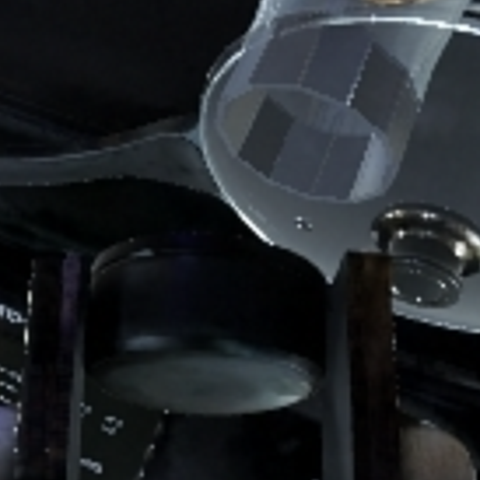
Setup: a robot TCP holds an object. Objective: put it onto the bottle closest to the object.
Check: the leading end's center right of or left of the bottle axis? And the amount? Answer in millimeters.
6 mm left
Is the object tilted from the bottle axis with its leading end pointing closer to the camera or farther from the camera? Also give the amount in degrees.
4 degrees farther
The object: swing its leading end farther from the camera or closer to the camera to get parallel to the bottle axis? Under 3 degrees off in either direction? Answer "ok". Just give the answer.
Closer
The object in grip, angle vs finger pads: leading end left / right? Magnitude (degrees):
2 degrees right
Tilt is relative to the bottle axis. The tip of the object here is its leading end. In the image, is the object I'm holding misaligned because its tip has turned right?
No
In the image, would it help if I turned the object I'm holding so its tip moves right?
Yes
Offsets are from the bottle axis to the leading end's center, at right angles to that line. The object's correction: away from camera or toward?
Toward the camera.
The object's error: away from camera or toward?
Away from the camera.
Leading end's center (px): x=210, y=278
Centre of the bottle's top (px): x=304, y=146
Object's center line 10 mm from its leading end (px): x=207, y=332
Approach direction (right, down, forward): [0.40, -0.70, 0.60]
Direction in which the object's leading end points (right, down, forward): [0.05, -0.75, 0.66]
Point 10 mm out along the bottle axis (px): x=284, y=192
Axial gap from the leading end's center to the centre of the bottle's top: 27 mm
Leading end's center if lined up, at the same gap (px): x=248, y=277
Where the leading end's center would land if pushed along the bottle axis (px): x=267, y=152
